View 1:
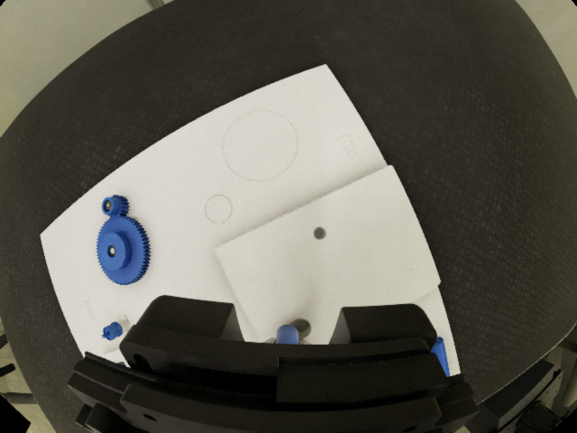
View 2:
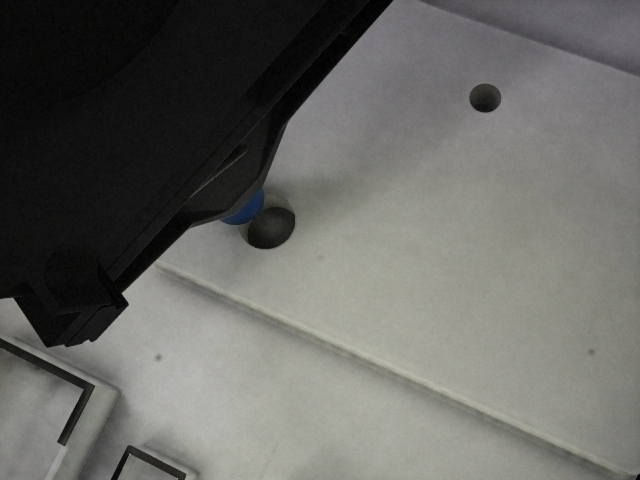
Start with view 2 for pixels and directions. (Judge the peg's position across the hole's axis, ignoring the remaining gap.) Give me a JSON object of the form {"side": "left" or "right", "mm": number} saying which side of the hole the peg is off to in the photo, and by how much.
{"side": "left", "mm": 7.9}
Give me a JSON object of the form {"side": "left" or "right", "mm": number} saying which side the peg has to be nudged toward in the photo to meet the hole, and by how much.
{"side": "right", "mm": 7.9}
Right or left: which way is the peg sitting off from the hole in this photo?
left
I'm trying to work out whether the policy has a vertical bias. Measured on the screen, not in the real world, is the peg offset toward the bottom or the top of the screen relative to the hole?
Top
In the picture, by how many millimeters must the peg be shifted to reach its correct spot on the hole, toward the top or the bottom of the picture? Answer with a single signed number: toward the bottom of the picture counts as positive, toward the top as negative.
+5.5 mm
